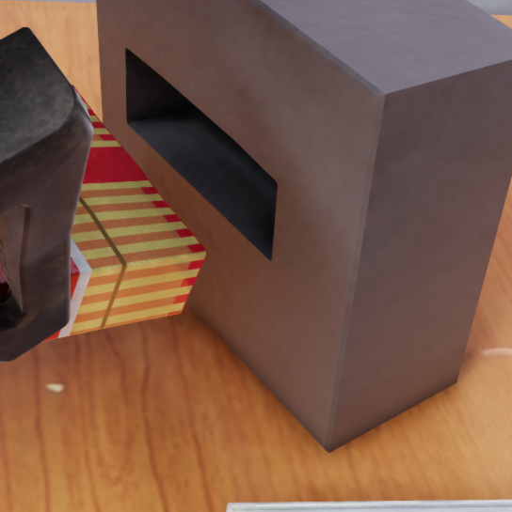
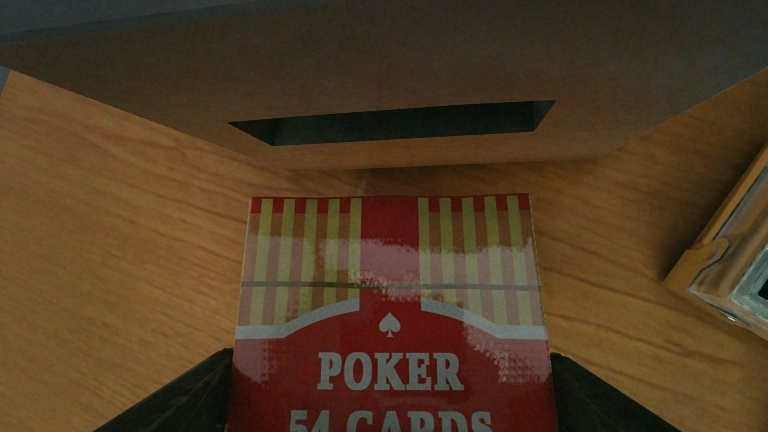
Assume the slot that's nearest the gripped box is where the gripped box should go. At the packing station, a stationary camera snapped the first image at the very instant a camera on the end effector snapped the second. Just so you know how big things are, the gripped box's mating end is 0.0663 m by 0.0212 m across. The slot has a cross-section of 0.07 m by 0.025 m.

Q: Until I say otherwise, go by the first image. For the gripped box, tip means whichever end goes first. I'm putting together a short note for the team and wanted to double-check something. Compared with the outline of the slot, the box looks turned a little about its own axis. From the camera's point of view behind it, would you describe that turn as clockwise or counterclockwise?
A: Clockwise
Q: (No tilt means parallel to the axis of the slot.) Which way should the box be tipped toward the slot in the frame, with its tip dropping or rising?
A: rising
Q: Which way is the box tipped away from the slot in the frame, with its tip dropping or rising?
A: dropping
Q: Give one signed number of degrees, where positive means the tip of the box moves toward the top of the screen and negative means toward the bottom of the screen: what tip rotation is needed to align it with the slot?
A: 10
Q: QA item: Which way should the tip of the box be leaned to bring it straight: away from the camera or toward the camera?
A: The tip should be leaned 11° toward the camera.
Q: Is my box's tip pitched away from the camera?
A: Yes.
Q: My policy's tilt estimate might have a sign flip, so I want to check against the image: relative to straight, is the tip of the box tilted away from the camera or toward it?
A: The tip is tilted away from the camera.
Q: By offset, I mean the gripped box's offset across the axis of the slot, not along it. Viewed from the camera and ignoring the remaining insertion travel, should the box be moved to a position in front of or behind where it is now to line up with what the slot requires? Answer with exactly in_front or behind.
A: in_front
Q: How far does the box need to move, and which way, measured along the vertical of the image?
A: 6.2 mm toward the top
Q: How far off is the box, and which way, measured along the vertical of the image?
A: 6.2 mm toward the bottom
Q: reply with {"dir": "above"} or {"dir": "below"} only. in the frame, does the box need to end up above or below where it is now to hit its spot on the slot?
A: {"dir": "above"}
